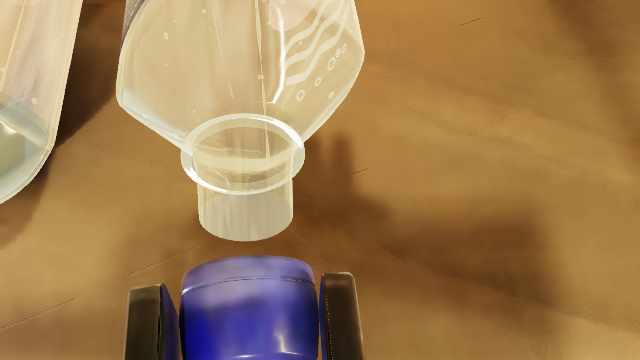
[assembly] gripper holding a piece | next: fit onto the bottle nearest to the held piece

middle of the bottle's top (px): (246, 216)
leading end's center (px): (248, 272)
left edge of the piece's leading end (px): (181, 277)
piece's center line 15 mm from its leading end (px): (250, 339)
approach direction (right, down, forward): [-0.11, -0.80, 0.59]
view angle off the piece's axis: 75 degrees
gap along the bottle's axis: 14 mm
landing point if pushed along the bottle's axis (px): (245, 221)

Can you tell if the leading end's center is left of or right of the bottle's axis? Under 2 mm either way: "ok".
ok

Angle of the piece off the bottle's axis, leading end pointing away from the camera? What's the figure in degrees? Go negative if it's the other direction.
-14

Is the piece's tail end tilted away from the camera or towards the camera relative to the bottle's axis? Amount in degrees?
away, 14 degrees

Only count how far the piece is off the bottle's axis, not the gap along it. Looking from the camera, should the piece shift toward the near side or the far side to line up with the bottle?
Near side
